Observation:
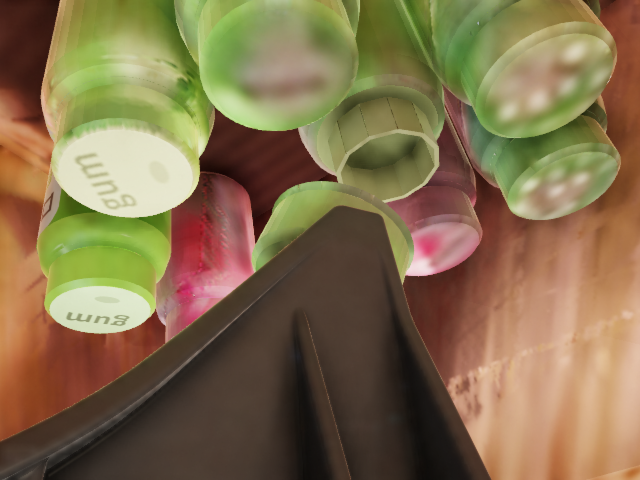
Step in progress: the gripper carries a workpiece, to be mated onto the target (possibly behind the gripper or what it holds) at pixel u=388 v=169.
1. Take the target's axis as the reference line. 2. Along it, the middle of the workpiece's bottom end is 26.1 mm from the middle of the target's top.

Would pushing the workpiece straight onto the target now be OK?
No. Swing the workpiece's rear end 25° to the right and 13° further from the camera, pivoting on its leading end. Move the workpiece 18.0 mm to the right and 8.8 mm further from the camera. Then slide it straight on.
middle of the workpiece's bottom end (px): [340, 238]
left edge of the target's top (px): [337, 184]
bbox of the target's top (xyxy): [336, 130, 439, 203]
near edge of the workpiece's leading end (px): [328, 181]
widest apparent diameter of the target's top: 107 px
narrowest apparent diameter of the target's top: 69 px
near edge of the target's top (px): [380, 132]
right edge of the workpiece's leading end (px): [413, 242]
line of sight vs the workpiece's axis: 50°
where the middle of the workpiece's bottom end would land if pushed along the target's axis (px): [324, 167]
